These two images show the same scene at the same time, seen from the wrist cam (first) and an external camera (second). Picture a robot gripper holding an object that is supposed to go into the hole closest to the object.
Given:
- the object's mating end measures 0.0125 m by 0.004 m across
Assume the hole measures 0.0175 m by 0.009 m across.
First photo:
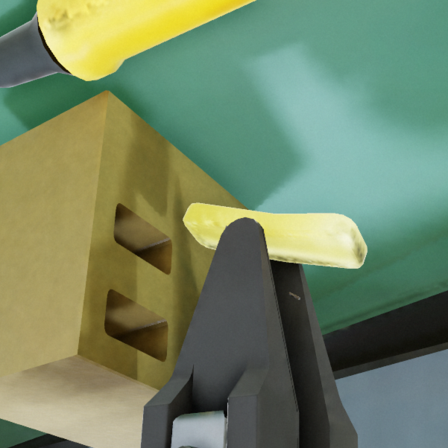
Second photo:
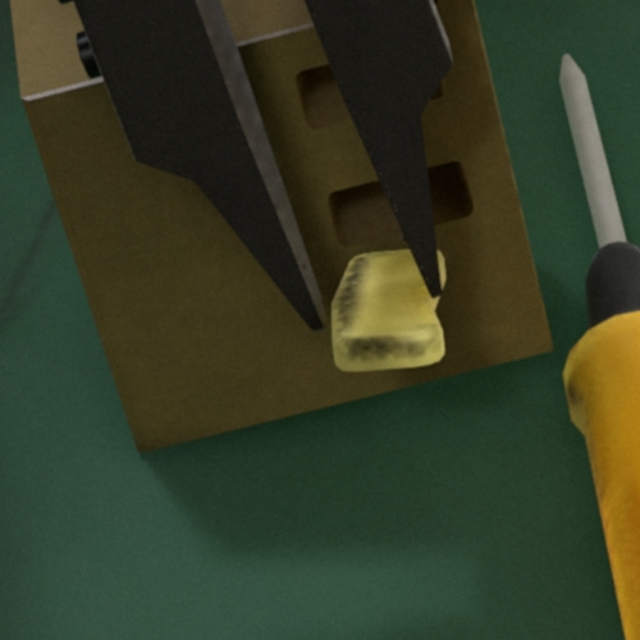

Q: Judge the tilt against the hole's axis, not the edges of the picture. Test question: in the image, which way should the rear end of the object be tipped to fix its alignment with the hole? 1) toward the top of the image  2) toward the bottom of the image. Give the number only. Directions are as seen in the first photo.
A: 1
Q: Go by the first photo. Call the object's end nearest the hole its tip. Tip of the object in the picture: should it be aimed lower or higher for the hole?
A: lower
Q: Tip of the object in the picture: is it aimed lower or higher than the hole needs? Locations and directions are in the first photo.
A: higher
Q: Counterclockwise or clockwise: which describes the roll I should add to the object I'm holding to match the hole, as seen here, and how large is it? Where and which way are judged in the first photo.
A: Counterclockwise, 6°.
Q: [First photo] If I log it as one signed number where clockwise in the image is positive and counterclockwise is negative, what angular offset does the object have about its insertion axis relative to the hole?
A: 6°
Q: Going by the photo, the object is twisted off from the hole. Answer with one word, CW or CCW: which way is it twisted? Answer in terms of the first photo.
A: CW
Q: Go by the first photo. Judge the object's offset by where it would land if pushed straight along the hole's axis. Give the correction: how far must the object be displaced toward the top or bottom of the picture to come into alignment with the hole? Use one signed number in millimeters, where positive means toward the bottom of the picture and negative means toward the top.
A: -1 mm
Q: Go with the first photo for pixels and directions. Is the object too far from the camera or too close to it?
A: Too far from the camera, by 2 mm.
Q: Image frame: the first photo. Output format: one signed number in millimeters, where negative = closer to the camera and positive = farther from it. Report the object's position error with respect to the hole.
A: 2
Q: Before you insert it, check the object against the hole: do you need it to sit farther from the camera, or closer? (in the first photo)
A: Closer
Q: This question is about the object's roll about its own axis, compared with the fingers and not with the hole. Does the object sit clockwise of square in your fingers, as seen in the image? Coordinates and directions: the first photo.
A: Yes
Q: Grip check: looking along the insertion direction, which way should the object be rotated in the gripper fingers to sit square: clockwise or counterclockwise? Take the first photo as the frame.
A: Counterclockwise
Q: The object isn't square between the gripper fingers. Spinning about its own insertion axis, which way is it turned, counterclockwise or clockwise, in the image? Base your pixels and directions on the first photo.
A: clockwise
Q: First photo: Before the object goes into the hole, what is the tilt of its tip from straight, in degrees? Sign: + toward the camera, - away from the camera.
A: -9°
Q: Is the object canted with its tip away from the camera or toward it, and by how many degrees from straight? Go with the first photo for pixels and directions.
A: Tip away from the camera, 9°
